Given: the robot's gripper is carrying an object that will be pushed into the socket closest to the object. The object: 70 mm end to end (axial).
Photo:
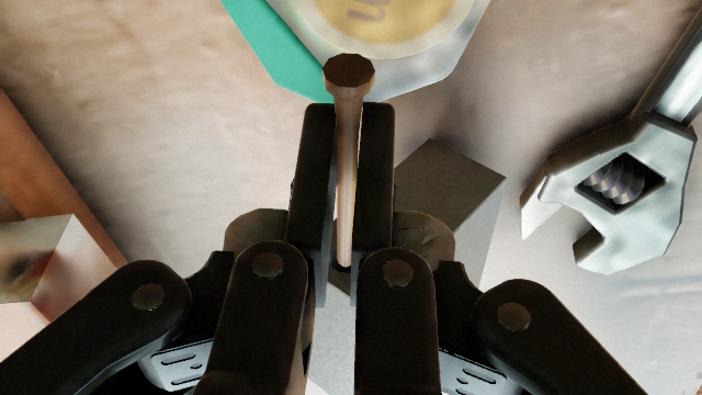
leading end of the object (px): [345, 267]
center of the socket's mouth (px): [345, 259]
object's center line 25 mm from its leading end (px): [346, 213]
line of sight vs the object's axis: 31.7°
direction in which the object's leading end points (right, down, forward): [-0.01, 0.61, 0.79]
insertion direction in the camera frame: [-0.02, 0.71, 0.70]
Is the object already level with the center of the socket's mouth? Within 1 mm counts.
yes
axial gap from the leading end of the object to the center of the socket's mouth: 0.6 mm
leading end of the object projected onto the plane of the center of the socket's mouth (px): [345, 269]
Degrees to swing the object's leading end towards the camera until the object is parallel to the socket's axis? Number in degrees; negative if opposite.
7.5
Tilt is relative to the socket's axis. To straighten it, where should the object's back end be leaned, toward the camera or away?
It should be leaned away from the camera.
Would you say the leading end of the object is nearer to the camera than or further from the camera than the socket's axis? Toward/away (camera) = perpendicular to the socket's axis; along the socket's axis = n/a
nearer
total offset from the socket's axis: 3.4 mm
